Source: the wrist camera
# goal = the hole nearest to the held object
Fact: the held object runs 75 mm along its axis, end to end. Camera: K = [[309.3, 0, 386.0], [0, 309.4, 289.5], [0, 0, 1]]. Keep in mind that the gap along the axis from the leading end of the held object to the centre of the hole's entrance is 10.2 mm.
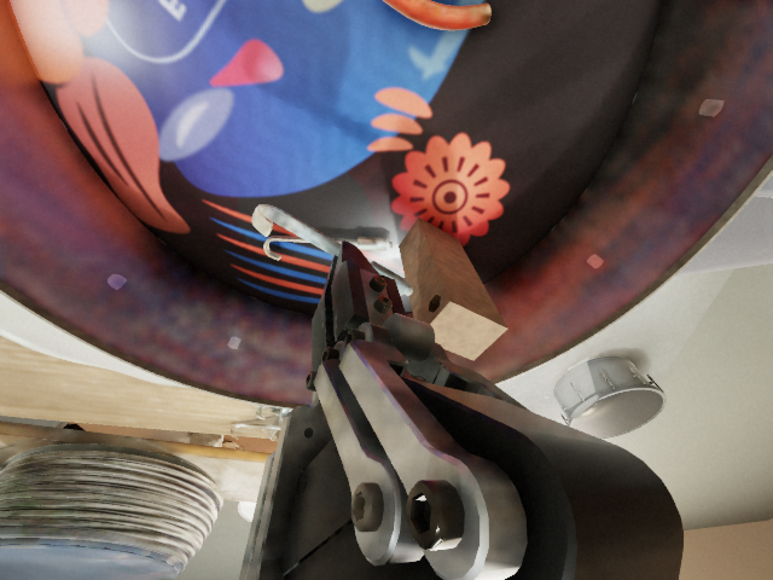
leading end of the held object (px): (411, 292)
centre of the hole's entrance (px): (434, 303)
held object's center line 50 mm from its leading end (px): (315, 238)
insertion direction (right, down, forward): [0.85, 0.38, 0.35]
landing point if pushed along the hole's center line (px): (428, 300)

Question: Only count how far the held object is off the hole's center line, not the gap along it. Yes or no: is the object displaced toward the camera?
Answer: No

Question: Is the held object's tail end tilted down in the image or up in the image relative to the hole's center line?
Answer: up

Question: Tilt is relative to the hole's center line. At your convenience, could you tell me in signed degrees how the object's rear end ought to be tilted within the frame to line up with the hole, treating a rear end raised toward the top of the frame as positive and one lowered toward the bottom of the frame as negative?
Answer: -4°

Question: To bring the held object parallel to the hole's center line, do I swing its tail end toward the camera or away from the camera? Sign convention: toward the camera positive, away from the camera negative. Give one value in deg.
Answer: 8
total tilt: 9 degrees
